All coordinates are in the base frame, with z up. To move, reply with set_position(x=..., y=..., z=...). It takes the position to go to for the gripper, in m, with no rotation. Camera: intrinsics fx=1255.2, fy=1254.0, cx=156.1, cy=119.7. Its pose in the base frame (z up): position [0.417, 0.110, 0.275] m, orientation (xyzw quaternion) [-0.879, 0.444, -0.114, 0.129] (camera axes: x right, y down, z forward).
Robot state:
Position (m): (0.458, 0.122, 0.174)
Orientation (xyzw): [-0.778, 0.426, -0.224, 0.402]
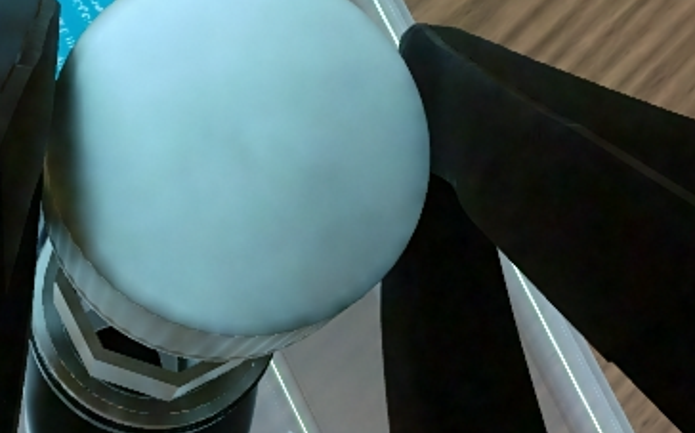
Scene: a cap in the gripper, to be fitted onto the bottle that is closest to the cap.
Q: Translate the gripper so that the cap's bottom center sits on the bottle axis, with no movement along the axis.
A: set_position(x=0.456, y=0.122, z=0.174)
